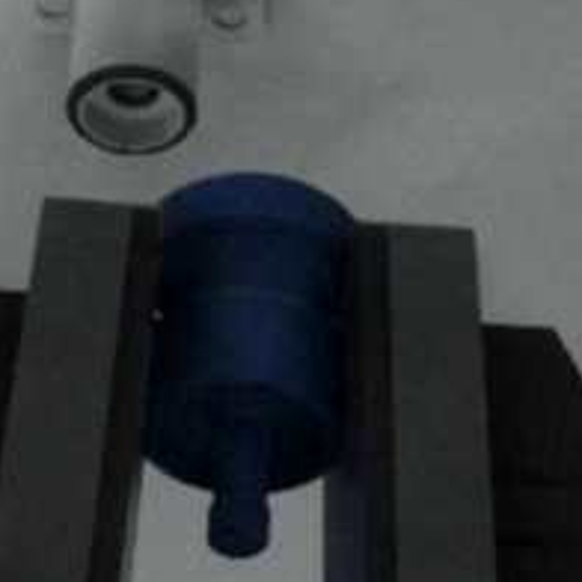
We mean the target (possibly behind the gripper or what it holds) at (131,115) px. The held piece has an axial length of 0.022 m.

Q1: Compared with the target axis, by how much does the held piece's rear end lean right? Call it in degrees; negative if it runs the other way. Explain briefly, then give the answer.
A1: Leading end at (252, 239)
20 mm back along its center line: (238, 520)
If it were straight, that would be at (245, 517)
The difference has a component of 6.1 px left
At about 18.01 px/mm, that's 6.1 / 18.01 = 0.3 mm
Its rear end leans asin(0.3 / 20) = 1° that way, so its leading end points right
=> -1
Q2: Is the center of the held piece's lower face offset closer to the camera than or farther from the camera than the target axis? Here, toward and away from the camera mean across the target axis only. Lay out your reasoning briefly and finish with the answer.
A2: Leading end at (252, 239), target at (131, 115)
Gap along the axis ≈ 11.2 mm
Pushed straight on, it lands at (255, 104)
Its miss has a component of 17.8 px closer to the camera
Scale that way ≈ 10.44 px/mm
Offset = 17.8 / 10.44 = 1.7 mm
=> Closer
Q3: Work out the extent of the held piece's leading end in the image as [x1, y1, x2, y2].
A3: [139, 168, 363, 305]
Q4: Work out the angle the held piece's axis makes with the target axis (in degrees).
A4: 1°
